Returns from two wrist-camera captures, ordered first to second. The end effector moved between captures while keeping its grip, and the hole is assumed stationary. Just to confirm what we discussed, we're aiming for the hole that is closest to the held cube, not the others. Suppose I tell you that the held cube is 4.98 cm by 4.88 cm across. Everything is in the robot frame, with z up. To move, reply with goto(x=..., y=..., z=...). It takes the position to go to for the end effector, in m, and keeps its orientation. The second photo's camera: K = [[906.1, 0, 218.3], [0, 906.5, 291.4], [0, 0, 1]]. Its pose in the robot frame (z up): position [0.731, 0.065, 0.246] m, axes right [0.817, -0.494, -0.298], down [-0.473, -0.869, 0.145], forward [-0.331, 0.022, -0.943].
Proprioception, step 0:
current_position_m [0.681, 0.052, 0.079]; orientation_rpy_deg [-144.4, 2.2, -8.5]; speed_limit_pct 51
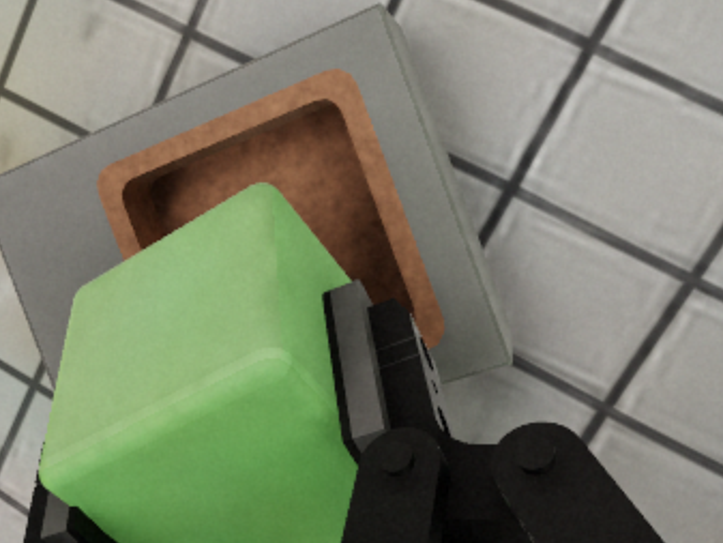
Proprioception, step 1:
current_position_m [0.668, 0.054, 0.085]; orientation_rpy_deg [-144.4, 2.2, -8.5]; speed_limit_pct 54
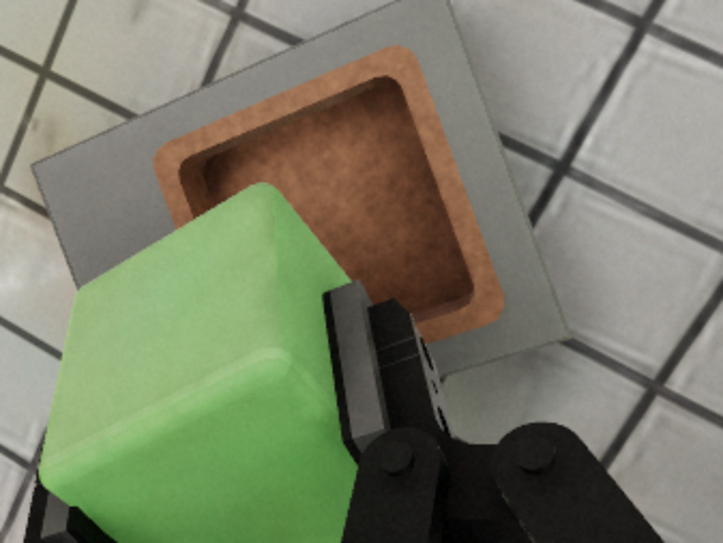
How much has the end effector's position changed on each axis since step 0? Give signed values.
[-0.013, 0.002, 0.006]
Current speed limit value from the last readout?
54%
